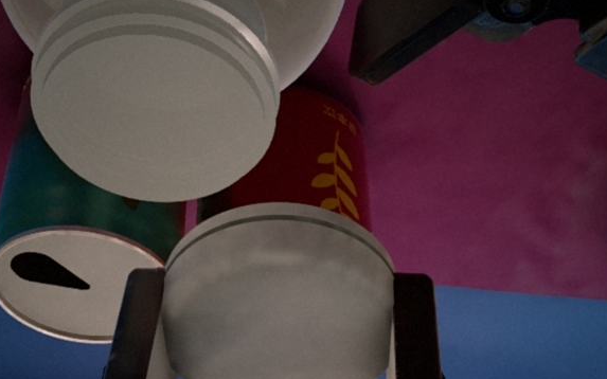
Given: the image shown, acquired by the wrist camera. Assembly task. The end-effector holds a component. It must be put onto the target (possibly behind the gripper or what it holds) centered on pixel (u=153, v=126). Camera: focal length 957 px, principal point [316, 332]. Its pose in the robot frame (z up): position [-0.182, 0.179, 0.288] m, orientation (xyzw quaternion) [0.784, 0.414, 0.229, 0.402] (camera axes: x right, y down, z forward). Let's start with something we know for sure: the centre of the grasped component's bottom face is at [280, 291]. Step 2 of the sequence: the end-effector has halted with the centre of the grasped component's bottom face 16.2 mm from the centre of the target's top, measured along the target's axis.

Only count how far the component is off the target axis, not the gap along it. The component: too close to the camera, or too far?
Too far
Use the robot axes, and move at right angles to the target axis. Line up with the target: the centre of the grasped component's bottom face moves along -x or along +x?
-x
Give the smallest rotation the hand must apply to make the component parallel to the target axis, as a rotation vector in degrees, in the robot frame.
[3, 6, 0]
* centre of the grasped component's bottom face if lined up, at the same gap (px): [146, 202]
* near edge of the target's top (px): [150, 33]
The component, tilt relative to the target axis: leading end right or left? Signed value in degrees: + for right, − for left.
1
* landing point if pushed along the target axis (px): [280, 219]
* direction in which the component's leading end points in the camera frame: [-0.02, -0.74, 0.67]
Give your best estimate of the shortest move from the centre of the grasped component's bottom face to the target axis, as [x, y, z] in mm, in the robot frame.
[-29.4, -3.6, 0.0]
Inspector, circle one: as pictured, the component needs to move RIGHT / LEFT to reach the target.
Left
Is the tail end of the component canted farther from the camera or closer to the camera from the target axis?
closer
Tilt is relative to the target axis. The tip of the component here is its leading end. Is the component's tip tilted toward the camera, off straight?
No.
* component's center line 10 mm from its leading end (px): [280, 336]
